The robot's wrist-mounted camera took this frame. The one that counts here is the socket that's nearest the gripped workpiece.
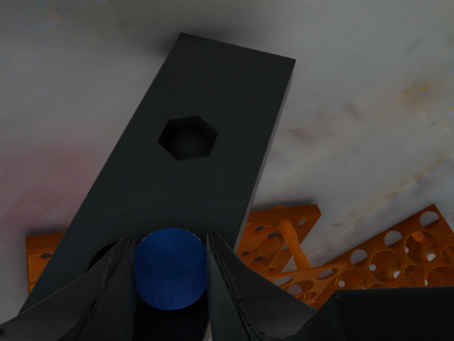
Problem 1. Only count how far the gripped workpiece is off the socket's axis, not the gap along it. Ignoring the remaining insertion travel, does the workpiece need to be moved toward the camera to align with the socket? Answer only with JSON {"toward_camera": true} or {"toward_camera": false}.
{"toward_camera": false}
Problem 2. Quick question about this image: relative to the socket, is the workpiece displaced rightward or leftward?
It's displaced rightward.
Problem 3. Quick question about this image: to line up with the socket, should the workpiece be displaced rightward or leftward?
It should be displaced leftward.
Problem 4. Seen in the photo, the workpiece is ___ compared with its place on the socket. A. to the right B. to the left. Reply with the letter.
A
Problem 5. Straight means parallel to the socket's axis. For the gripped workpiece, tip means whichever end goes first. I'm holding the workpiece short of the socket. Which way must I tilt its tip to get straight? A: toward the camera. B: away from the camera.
B
